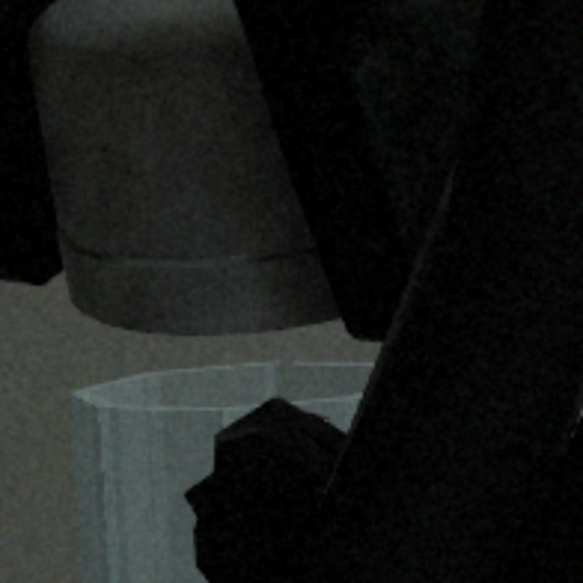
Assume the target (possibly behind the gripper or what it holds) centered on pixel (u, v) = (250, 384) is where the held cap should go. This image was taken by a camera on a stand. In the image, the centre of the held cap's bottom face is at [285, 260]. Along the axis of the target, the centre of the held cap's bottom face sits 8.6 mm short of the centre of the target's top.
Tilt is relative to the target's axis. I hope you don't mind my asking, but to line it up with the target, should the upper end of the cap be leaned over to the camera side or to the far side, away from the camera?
Far side

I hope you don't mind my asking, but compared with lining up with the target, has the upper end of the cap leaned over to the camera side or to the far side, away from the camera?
Camera side

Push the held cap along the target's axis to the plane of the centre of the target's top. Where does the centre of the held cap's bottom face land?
[291, 381]

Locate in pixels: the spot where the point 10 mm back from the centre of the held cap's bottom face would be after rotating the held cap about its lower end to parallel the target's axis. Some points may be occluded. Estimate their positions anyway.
[277, 120]

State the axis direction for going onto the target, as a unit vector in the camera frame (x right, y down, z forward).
[0.05, 0.99, 0.12]

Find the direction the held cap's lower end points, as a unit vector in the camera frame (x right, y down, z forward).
[0.15, 0.93, 0.33]

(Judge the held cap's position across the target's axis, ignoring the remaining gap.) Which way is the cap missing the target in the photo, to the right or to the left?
It's missing it to the right.

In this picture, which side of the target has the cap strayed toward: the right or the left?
It has strayed toward the right.
